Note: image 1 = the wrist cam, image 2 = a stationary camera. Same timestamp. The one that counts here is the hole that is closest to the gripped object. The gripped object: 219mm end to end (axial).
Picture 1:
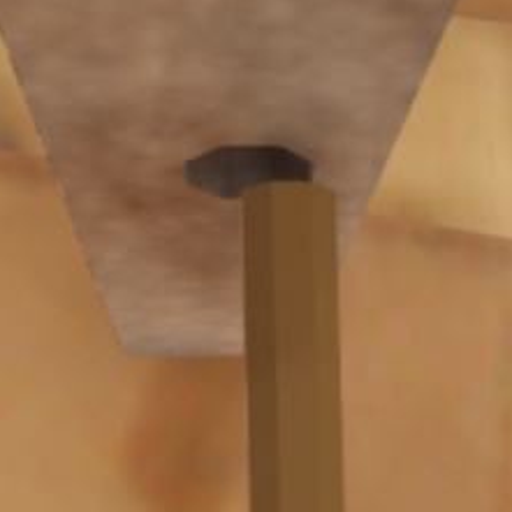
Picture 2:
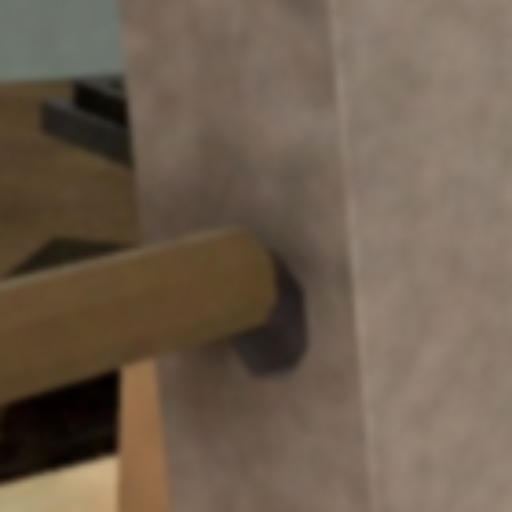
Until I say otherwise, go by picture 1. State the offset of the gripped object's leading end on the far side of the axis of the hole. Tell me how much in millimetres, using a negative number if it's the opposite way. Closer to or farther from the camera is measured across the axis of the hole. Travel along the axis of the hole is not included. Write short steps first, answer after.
Picture 1: leading end at [287, 196], hole at [249, 174]
Picture 2: leading end at [243, 275], hole at [263, 314]
Let g be the gap along the axis, d the offset away from picture 1's camera, and s the offset to the right in picture 1
s ≈ 3.4 mm
In picture 1 it looks 2.0 mm out along the axis: 0.92 g + 0.39 d - 0.01 s = 2.0
In picture 2 it looks -3.7 mm across the axis (down is positive): 0.99 d + 0.11 s = -3.7
Solving: g = 4.0 mm, d = -4.1 mm
Answer: -4.1
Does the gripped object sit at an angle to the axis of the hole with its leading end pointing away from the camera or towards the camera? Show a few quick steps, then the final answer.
If it were straight, the gripped object would be seen about 68° from end-on
It's seen about 73° from end-on
Its tail end leans 73 - 68 = 5° away from the camera, so its leading end points towards the camera
Answer: Towards
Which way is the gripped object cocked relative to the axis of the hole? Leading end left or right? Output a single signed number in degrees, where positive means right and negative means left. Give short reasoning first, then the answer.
Leading end at [287, 196]
20 mm back along its center line: [293, 414]
If it were straight, that would be at [295, 412]
The difference has a component of 1.6 px left
At about 11.01 px/mm, that's 1.6 / 11.01 = 0.1 mm
Its tail end leans asin(0.1 / 20) = 0° that way
Answer: 0
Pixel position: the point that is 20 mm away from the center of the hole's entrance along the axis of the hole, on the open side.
[256, 379]
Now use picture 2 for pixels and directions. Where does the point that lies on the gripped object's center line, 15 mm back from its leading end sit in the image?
[86, 318]
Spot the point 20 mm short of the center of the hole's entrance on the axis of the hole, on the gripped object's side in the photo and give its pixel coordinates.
[56, 356]
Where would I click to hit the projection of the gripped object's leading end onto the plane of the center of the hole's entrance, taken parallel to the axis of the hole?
[280, 268]
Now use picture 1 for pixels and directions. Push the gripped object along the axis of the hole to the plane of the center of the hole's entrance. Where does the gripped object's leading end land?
[285, 155]
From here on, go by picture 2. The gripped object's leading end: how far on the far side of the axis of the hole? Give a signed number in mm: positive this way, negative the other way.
-3.8
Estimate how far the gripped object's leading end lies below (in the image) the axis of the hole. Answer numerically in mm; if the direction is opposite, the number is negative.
-3.7
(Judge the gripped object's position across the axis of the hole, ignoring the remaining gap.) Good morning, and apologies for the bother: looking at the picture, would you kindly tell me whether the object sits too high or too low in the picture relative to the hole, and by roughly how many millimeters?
Too high, by 3.7 mm
